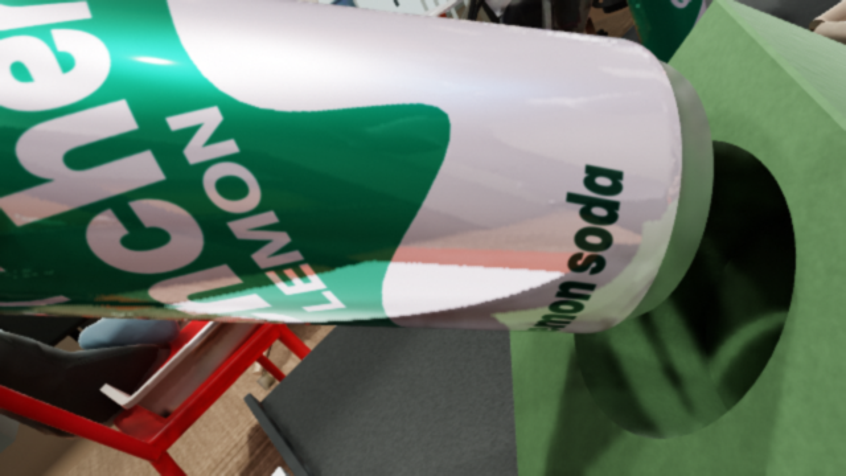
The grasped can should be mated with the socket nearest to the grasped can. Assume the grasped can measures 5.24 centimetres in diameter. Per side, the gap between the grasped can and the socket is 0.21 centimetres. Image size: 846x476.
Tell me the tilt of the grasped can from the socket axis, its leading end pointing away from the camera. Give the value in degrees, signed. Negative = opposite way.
0
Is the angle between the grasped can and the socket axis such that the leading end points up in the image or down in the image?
Up
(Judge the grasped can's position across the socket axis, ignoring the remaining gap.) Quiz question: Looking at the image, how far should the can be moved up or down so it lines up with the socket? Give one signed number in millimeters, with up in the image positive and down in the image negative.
-14.8 mm
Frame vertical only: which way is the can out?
Toward the top
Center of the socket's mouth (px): (652, 282)
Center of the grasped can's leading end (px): (624, 193)
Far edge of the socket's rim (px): (584, 253)
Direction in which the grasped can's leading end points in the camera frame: [0.99, 0.06, 0.12]
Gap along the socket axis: 11.2 mm
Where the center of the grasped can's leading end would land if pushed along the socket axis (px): (675, 209)
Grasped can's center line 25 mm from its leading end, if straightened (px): (501, 156)
